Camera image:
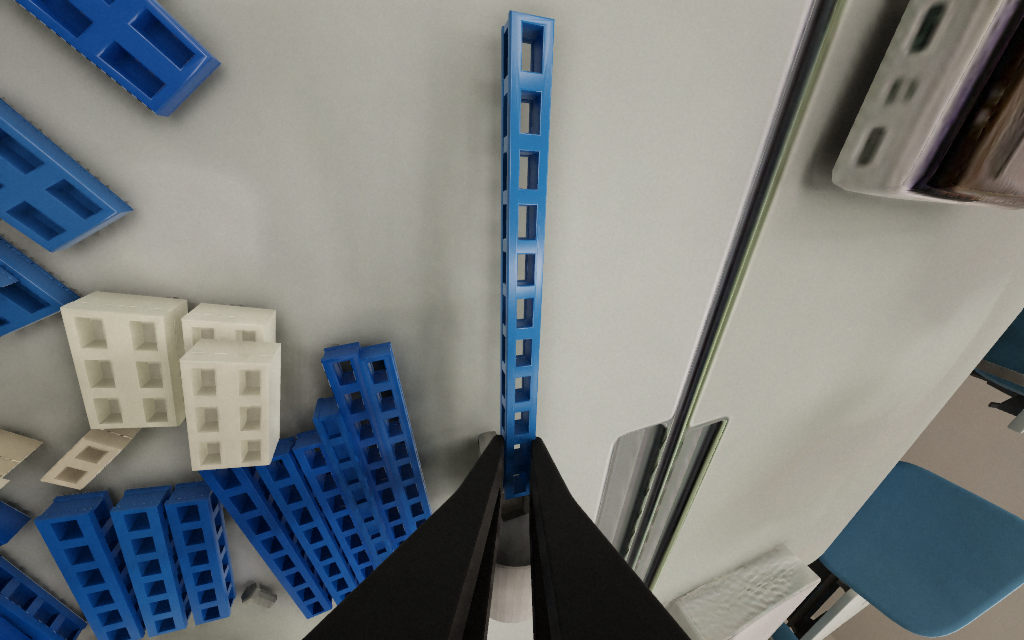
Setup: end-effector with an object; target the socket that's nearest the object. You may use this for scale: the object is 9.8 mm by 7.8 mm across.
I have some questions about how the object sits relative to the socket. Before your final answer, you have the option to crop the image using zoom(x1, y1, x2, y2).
zoom(430, 380, 570, 520)
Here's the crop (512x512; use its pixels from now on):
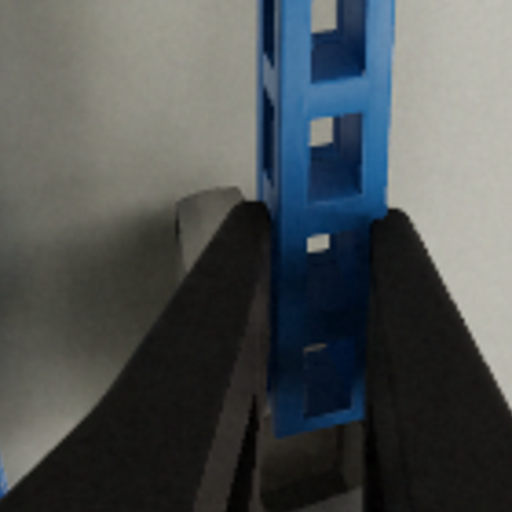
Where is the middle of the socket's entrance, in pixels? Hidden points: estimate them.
[308, 451]
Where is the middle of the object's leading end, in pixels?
[315, 395]
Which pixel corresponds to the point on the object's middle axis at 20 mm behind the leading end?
[319, 218]
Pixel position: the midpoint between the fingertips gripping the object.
[319, 257]
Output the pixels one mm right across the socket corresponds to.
10.7
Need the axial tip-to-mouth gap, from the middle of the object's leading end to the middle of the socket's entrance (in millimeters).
4.2
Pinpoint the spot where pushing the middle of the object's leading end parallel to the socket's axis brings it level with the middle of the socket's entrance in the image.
[313, 424]
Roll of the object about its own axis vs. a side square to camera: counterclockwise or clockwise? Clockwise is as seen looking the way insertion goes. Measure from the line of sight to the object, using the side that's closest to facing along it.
counterclockwise
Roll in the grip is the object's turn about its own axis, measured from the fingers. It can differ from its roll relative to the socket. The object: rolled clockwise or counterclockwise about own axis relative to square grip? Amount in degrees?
19 degrees counterclockwise
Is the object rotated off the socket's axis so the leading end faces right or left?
right
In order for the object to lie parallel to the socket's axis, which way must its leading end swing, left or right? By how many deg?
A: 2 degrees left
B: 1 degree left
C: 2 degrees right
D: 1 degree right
A
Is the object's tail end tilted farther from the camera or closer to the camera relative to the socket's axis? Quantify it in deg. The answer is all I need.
7 degrees farther
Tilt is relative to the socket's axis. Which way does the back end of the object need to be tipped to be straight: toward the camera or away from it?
The back end needs to be tipped toward the camera.
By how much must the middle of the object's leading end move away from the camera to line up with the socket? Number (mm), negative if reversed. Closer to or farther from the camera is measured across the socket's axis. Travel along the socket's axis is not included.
-2.7
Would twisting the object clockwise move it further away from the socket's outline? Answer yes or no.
Yes
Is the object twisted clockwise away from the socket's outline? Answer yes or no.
Yes
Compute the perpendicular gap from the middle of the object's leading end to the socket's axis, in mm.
2.7
